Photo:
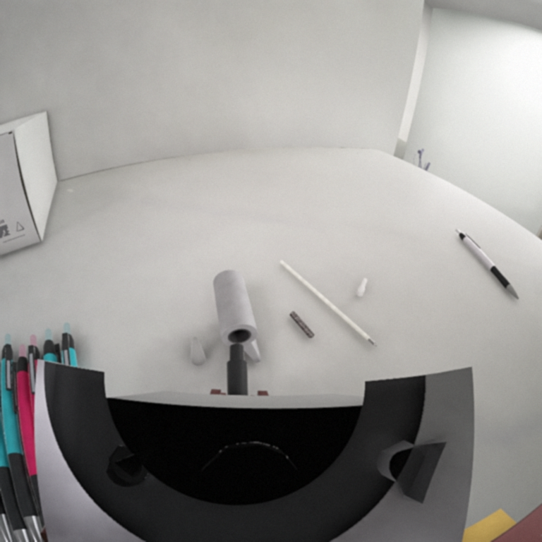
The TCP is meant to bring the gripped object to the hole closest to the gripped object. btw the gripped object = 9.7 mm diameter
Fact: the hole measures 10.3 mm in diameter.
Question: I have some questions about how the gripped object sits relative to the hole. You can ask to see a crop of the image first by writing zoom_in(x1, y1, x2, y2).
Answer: zoom_in(160, 300, 300, 440)
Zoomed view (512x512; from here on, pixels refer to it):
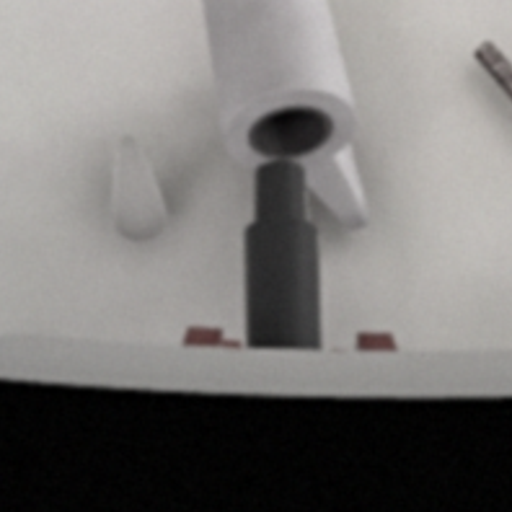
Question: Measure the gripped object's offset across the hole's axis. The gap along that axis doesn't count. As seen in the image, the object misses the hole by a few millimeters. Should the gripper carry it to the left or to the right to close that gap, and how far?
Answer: To the right, 2.6 mm
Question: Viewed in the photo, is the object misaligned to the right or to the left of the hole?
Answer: Left
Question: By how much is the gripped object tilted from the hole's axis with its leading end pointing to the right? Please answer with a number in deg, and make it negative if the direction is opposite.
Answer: 9
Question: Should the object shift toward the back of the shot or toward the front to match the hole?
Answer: Toward the back
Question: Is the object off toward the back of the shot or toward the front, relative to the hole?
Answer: Toward the front
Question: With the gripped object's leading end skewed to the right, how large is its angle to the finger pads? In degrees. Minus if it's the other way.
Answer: -2
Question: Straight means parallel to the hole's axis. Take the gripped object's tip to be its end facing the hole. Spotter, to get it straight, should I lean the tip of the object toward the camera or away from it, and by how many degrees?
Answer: Away from the camera, 4°
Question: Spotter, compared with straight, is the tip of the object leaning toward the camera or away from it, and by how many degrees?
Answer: Toward the camera, 4°
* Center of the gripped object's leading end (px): x=279, y=174
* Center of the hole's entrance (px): x=290, y=133
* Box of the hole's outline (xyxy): [254, 109, 327, 155]
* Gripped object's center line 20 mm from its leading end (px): x=283, y=315
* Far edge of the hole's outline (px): x=295, y=154
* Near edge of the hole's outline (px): x=286, y=110
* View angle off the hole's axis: 53 deg
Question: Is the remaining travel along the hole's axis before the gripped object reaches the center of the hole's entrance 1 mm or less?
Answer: No
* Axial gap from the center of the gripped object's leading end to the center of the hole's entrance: 10.3 mm
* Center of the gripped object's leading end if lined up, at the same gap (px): x=304, y=192
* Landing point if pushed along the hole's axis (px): x=267, y=113
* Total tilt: 10 deg
